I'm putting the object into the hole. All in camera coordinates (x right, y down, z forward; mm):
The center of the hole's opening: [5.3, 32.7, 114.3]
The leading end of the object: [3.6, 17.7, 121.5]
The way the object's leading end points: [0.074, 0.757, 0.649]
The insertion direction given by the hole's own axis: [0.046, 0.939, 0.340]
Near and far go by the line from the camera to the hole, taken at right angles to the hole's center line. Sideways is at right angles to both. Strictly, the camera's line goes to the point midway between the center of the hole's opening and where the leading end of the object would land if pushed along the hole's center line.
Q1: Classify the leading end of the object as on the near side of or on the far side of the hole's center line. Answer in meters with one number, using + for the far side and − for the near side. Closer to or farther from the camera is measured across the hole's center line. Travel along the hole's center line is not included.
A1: 0.0119

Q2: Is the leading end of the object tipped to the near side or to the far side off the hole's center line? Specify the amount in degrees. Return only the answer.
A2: 21° to the far side

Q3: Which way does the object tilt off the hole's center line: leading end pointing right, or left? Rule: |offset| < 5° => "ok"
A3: ok

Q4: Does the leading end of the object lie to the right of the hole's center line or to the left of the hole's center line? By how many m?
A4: 0.0013 m left
